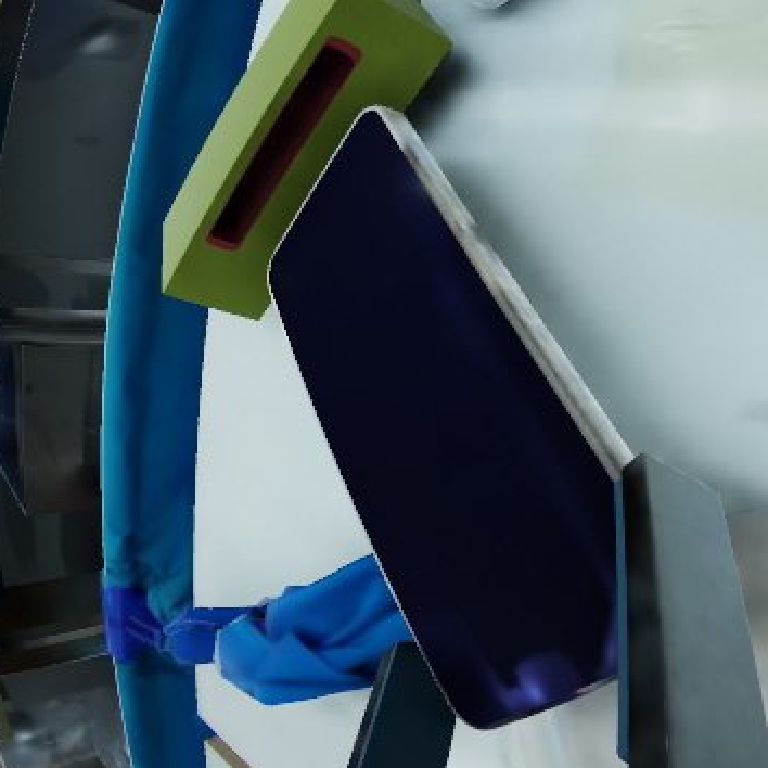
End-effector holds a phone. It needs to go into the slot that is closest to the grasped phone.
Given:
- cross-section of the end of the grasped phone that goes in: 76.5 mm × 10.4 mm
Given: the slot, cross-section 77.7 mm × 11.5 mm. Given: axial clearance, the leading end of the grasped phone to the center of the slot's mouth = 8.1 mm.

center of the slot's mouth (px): (277, 152)

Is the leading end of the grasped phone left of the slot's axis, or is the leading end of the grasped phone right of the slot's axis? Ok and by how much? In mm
11 mm right
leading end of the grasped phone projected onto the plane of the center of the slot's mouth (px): (319, 176)

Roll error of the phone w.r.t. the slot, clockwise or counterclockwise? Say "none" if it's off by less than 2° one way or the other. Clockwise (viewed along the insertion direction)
counterclockwise

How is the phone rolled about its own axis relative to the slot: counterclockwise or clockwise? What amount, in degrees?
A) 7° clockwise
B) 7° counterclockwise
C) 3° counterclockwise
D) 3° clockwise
C
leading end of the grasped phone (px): (323, 191)

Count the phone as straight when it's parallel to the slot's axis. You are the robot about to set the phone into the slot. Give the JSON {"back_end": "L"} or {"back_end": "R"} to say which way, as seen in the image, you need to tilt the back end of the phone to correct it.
{"back_end": "L"}

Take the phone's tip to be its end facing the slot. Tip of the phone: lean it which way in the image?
Right

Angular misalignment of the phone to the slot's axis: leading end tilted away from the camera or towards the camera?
towards

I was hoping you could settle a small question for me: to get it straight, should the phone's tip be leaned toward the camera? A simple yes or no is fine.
No

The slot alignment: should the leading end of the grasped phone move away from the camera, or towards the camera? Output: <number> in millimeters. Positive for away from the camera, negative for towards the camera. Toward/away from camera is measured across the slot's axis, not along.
-13

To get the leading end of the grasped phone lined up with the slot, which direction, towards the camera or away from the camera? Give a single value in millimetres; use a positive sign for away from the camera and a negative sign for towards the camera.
-13
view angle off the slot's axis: 33°
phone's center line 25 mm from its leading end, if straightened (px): (337, 241)
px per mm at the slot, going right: 3.1
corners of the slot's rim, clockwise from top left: (326, 43), (358, 60), (239, 245), (209, 235)
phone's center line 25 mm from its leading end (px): (348, 246)
